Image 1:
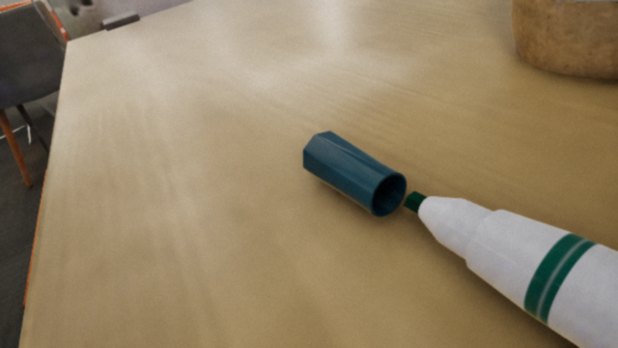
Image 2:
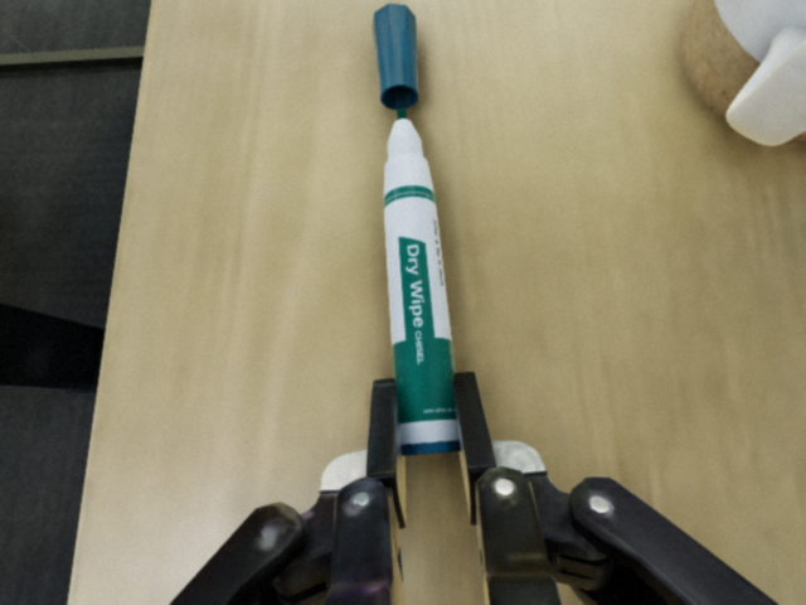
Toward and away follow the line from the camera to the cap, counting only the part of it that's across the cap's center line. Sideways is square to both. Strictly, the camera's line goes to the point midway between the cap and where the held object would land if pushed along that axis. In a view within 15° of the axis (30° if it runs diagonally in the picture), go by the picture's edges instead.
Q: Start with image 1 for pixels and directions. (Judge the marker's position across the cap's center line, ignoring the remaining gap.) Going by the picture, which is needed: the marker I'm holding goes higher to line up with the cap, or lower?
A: lower
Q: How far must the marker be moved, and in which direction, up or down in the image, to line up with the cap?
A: 1.6 mm down
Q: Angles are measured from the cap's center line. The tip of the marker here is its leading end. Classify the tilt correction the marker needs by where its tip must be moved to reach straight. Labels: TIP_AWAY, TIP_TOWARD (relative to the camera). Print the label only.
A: TIP_TOWARD
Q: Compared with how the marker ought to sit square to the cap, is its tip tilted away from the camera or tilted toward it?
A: Away from the camera
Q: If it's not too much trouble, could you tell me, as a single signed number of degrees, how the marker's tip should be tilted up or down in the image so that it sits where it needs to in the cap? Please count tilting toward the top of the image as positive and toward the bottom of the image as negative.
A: +2°
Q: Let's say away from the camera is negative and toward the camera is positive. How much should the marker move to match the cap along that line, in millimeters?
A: -1.4 mm
